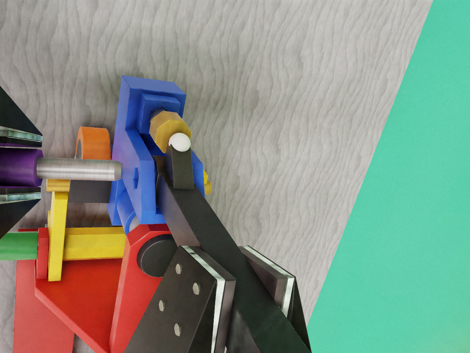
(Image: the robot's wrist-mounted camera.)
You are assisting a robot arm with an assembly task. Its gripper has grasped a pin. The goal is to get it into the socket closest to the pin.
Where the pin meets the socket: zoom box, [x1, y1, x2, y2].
[40, 120, 170, 250]
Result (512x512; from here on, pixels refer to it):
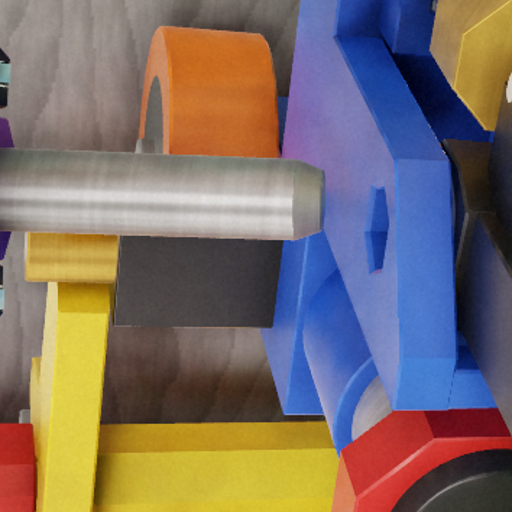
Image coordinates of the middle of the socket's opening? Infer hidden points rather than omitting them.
[377, 227]
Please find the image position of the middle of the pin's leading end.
[323, 200]
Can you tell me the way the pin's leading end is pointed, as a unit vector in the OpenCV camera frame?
[0.99, 0.03, 0.17]
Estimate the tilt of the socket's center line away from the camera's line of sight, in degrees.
77 deg
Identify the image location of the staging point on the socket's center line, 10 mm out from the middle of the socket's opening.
[276, 223]
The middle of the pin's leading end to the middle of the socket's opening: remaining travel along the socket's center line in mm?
6.0 mm
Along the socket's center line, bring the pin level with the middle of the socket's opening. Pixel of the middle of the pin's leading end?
[384, 203]
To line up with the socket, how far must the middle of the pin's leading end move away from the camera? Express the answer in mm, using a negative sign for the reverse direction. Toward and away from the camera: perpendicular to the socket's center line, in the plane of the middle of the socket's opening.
+2.5
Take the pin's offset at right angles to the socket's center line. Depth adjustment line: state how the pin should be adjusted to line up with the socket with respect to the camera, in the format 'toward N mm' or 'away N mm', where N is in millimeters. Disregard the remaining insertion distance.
away 2.5 mm
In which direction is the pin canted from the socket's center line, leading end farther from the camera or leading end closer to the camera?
Closer
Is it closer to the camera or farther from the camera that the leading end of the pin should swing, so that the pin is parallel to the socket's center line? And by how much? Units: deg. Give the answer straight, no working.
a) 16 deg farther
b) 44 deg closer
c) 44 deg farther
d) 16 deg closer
a
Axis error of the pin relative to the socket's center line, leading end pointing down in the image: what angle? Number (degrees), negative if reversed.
-1
